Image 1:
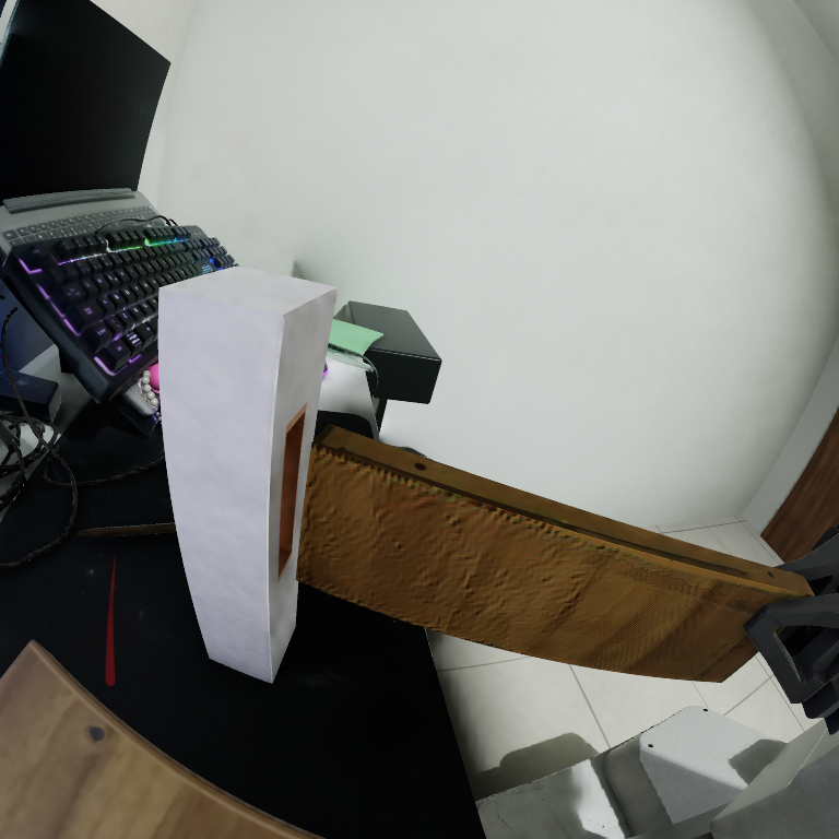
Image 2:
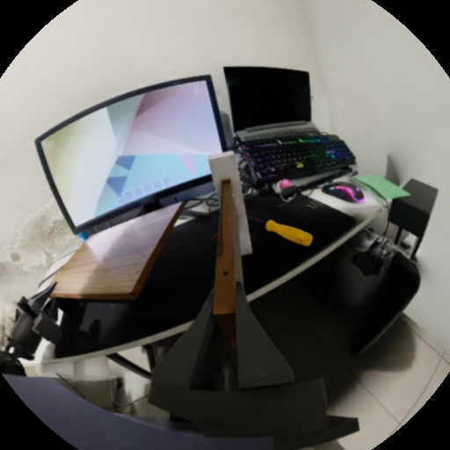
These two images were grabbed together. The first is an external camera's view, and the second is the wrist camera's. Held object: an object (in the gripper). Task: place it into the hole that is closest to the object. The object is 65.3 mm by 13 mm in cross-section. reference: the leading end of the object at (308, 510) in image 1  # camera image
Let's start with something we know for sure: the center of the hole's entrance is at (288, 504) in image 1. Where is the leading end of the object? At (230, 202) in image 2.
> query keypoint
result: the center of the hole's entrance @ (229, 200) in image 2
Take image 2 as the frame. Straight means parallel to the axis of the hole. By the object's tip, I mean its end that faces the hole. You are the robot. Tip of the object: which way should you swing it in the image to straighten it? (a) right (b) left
b
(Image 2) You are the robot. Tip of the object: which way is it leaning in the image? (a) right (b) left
a
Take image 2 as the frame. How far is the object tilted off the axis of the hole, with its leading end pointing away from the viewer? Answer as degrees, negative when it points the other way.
-1
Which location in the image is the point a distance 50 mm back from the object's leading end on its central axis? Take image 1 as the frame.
(446, 561)
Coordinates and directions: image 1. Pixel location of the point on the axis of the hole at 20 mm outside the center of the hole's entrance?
(343, 521)
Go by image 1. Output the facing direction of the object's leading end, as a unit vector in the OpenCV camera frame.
[-0.94, -0.32, 0.06]
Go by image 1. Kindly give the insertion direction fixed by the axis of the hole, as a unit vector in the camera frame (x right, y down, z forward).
[-0.96, -0.28, -0.01]
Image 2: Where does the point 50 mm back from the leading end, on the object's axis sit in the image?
(230, 218)
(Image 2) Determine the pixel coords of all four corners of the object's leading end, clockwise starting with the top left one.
(221, 183), (230, 182), (237, 219), (230, 220)
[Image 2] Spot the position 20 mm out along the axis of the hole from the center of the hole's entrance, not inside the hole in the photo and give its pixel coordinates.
(231, 205)
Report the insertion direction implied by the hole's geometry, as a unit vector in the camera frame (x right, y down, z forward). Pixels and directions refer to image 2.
[-0.07, -0.51, 0.85]
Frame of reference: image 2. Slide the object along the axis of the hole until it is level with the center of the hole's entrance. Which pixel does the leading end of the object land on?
(229, 200)
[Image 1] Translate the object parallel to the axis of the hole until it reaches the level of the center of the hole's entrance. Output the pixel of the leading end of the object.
(288, 504)
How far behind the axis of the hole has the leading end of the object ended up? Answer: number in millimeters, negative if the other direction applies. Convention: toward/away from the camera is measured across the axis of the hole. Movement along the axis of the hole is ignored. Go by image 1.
0.1
